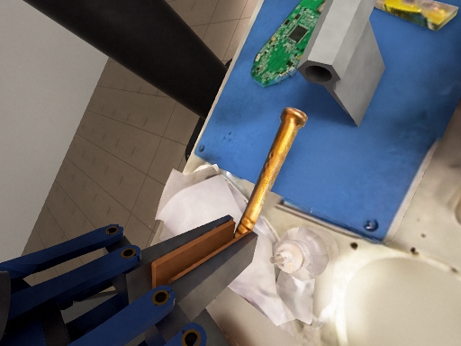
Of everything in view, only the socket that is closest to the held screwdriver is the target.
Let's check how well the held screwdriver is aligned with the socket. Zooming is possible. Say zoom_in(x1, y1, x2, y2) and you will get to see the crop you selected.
zoom_in(200, 60, 370, 230)
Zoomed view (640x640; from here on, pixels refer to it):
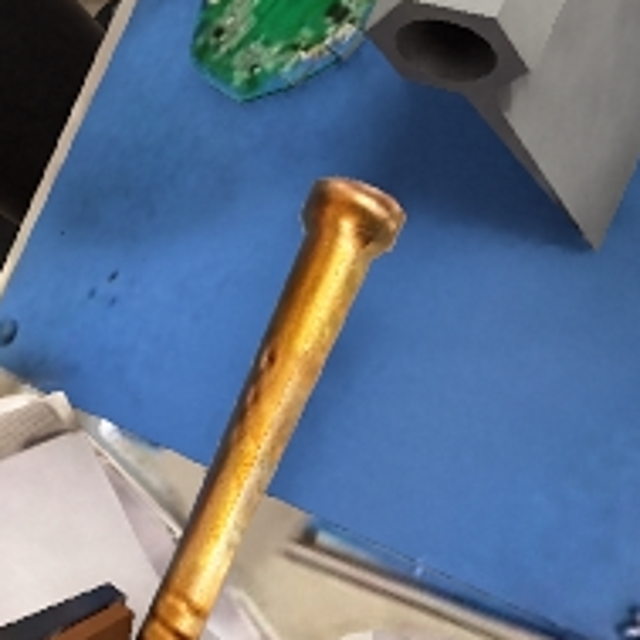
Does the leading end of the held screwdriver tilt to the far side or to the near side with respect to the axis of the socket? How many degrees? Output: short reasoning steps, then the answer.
If it were straight, the held screwdriver would be seen about 70° from end-on
It's seen about 77° from end-on
Its tail end leans 77 - 70 = 7° to the far side, so its leading end points to the near side
Answer: 7° to the near side
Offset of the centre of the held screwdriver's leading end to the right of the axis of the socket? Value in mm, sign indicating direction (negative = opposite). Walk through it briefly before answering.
Leading end at (362,191), socket at (444,51)
Gap along the axis ≈ 24.1 mm
Pushed straight in, it lands at (427,45)
Its miss has a component of 18.8 px left
Scale that way ≈ 6.73 px/mm
Offset = 18.8 / 6.73 = 2.8 mm
Answer: -2.8
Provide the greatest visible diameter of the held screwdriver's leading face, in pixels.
99
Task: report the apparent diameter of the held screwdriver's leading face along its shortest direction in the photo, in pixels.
23
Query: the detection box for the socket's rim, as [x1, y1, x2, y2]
[395, 18, 496, 81]
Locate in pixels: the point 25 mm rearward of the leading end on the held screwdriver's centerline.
(295,345)
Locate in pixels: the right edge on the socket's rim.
(495,68)
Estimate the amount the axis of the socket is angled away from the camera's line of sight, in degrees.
61
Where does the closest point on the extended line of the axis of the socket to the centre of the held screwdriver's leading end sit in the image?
(379,198)
